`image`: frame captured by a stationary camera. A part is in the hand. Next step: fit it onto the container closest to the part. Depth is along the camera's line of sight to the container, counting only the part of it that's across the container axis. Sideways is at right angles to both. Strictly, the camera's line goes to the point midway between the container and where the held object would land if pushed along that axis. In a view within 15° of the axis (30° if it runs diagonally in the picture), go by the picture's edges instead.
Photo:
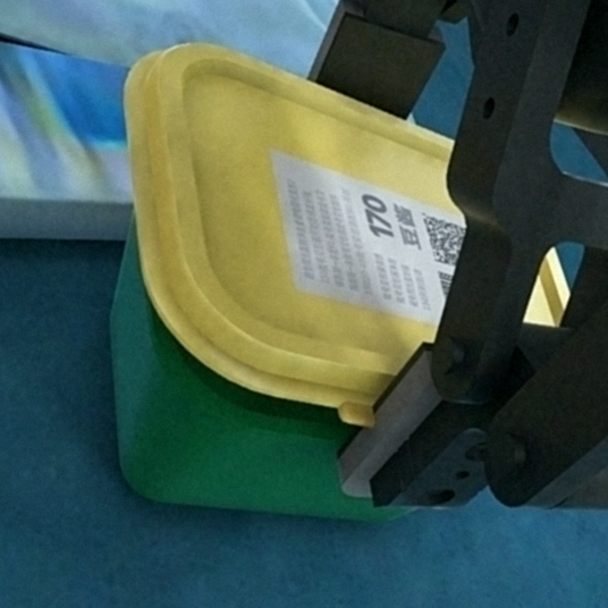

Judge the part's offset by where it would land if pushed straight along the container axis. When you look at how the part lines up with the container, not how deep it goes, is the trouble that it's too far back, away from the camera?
No
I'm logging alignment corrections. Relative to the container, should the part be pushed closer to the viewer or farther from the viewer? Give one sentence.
It should be pushed farther from the viewer.
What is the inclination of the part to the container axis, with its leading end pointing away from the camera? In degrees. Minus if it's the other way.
-1
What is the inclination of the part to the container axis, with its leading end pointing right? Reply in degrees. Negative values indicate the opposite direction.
-1
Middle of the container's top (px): (371,292)
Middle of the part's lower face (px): (379,252)
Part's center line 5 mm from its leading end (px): (393,235)
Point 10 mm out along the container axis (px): (397,261)
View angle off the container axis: 52 deg
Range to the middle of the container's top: 16.4 cm
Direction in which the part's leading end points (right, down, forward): [-0.54, 0.50, 0.68]
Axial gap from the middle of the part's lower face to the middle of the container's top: 10.6 mm
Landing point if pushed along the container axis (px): (351,285)
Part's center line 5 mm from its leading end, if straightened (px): (393,235)
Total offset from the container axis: 4.5 mm
